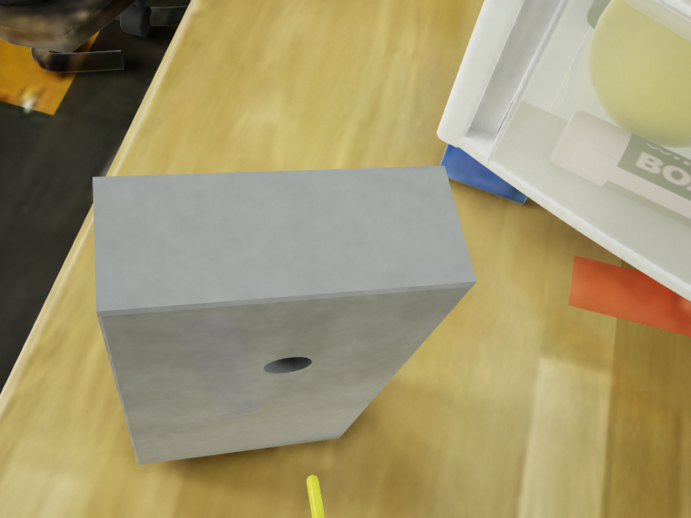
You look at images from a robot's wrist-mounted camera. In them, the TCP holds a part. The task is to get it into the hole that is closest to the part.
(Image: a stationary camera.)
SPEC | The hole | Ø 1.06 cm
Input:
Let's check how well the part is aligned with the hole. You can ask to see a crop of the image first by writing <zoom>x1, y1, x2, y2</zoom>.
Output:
<zoom>150, 268, 400, 518</zoom>
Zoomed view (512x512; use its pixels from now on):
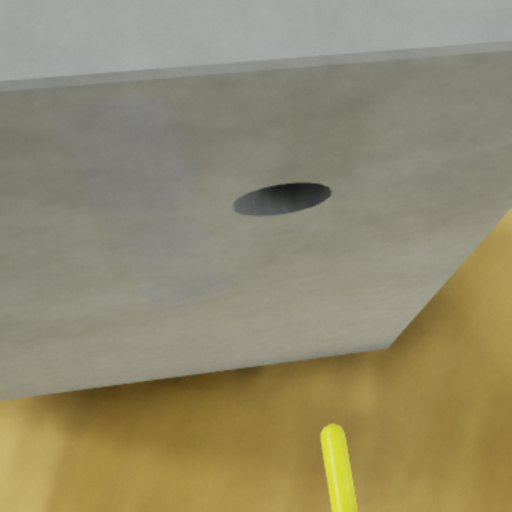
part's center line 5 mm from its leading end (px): (339, 474)
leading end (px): (330, 423)
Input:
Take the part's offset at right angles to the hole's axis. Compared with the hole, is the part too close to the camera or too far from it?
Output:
Too far
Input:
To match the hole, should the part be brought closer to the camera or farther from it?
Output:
Closer
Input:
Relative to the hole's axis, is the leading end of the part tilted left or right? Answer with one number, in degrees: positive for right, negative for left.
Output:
-1
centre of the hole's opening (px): (281, 199)
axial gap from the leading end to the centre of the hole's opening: 23 mm
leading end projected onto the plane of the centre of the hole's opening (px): (298, 208)
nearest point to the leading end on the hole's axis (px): (313, 420)
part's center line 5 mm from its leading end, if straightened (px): (338, 474)
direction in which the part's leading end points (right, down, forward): [-0.19, -0.90, 0.40]
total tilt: 1°
